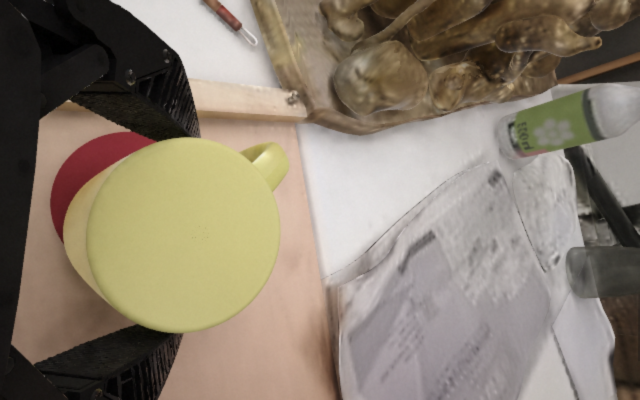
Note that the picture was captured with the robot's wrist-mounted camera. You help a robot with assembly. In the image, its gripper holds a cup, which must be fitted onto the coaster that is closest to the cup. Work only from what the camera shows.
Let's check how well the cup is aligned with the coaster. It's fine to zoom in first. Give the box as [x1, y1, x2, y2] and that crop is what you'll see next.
[0, 0, 390, 390]
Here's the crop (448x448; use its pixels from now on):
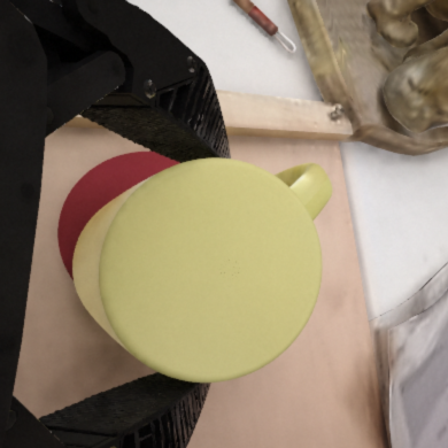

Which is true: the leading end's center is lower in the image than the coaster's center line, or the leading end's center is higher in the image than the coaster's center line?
lower

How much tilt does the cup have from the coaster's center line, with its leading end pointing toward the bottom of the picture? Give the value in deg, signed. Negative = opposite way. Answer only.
-7

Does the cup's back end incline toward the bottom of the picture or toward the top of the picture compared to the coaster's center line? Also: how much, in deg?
7 degrees down

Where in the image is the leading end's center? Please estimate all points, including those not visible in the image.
(162, 263)

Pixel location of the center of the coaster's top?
(161, 233)

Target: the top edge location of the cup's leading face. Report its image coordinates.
(171, 189)

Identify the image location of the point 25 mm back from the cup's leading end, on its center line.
(175, 265)

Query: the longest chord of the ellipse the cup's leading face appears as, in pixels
164

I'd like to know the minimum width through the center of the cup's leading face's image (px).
150

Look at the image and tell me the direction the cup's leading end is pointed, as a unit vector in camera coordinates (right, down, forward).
[-0.62, 0.03, 0.79]

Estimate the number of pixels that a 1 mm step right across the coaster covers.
2.0

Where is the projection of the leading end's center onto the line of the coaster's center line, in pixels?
(164, 231)

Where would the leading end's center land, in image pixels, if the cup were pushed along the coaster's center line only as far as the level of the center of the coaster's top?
(158, 264)

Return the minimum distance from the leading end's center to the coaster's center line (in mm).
16.9
